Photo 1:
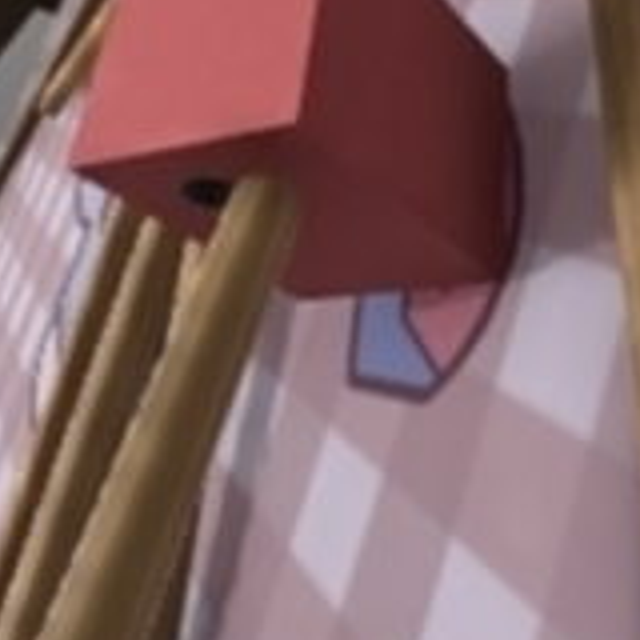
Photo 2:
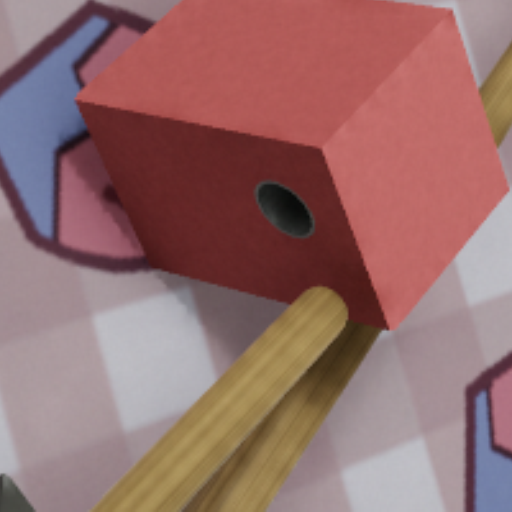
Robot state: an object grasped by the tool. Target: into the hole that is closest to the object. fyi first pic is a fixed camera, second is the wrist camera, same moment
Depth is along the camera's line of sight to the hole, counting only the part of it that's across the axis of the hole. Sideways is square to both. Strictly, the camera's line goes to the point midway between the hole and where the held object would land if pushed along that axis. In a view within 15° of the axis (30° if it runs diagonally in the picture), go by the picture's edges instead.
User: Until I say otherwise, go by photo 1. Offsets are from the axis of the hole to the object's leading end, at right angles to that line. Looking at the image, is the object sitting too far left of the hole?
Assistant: No

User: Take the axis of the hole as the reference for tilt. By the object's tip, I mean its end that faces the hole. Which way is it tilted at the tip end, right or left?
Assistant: right

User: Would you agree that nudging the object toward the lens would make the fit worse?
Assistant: Yes

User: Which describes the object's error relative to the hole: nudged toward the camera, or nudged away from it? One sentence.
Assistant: It's nudged toward the camera.

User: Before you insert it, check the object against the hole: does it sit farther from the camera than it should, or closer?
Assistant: Closer
